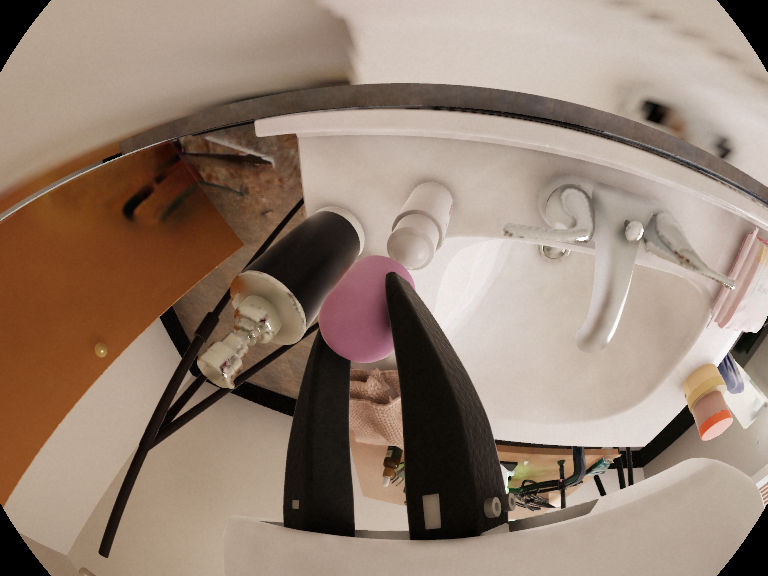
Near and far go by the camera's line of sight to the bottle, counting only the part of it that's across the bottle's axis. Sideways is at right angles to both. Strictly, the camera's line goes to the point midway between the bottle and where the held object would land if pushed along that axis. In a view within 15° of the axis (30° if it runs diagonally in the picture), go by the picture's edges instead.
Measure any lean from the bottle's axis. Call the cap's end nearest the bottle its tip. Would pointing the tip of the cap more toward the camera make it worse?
No
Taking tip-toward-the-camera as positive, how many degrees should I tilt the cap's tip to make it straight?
6 degrees
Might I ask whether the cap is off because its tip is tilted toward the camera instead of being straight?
No
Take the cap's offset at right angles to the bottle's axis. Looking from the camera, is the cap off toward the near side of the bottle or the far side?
Far side
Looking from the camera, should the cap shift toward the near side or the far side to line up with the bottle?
Near side
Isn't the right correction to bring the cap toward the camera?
Yes
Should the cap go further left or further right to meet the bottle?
right
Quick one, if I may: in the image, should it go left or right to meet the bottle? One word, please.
right
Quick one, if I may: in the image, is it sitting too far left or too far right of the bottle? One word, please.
left
